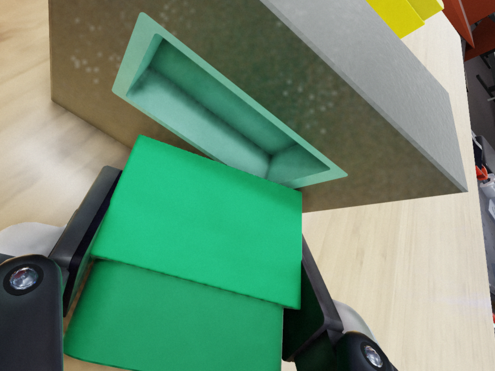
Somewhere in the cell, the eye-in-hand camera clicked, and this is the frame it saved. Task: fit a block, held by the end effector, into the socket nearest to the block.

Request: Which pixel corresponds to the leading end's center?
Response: (210, 180)
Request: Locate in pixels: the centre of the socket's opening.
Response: (222, 130)
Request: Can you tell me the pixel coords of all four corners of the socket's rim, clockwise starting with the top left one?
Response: (155, 31), (331, 169), (262, 188), (125, 96)
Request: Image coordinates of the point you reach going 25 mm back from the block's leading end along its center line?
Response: (197, 243)
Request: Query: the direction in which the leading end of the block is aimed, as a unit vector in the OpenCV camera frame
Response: [0.20, -0.83, 0.53]
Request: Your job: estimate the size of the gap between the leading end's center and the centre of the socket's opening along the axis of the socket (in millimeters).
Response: 6.1
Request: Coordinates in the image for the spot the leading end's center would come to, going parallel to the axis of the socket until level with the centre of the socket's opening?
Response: (215, 167)
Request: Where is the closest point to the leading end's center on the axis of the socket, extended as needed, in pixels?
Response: (216, 145)
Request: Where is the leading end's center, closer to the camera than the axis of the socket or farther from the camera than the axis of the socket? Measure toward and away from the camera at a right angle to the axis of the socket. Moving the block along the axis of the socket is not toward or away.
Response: farther
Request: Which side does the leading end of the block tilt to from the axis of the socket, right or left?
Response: left
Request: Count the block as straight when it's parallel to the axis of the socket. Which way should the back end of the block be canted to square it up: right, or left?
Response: It should be canted left.
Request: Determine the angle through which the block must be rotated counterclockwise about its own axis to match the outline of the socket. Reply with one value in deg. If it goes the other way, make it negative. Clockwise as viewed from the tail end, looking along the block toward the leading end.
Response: -12
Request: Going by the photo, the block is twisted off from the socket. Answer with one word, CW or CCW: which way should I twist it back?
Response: CW
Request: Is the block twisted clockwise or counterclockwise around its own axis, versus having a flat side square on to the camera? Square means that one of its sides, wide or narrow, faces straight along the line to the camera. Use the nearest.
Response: clockwise
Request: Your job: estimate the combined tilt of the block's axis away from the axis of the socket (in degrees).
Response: 9
